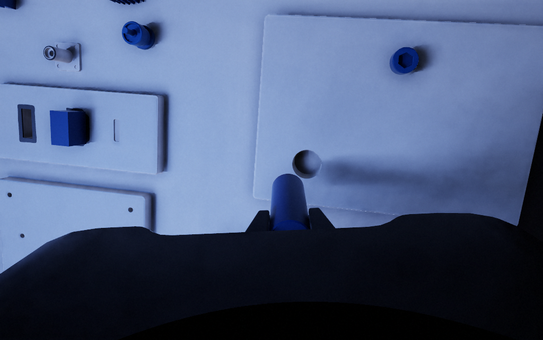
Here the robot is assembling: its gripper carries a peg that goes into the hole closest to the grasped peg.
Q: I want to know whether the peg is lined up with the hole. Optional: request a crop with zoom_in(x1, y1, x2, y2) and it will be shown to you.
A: zoom_in(240, 120, 350, 230)
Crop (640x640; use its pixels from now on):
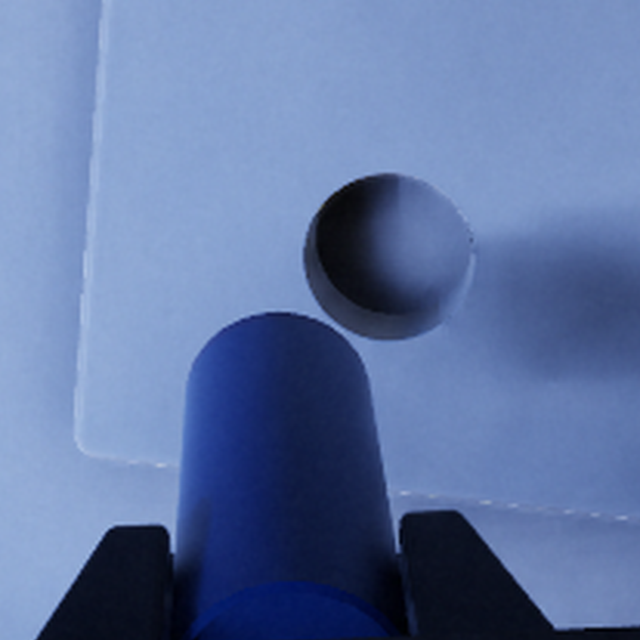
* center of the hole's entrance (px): [388, 257]
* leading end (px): [277, 396]
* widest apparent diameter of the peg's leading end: 185 px
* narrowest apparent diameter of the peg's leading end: 170 px
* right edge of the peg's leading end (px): [370, 395]
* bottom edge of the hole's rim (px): [387, 340]
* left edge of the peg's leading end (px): [185, 397]
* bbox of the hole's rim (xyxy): [305, 174, 473, 339]
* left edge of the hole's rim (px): [304, 255]
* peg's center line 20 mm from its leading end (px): [282, 497]
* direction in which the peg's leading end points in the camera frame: [0.03, -0.33, 0.94]
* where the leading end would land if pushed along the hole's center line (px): [308, 325]

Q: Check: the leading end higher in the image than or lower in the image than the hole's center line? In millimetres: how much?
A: 7.1 mm lower

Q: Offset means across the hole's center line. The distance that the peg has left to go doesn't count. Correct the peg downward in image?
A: No

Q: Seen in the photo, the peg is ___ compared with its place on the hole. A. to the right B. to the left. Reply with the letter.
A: B

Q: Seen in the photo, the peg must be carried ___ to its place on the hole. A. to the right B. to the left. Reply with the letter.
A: A

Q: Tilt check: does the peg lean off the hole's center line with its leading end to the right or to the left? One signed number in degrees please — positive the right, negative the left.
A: -7

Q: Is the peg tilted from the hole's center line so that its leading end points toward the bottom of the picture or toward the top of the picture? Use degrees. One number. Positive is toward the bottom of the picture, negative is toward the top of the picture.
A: -9

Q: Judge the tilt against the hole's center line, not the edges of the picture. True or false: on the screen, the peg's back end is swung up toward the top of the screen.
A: False
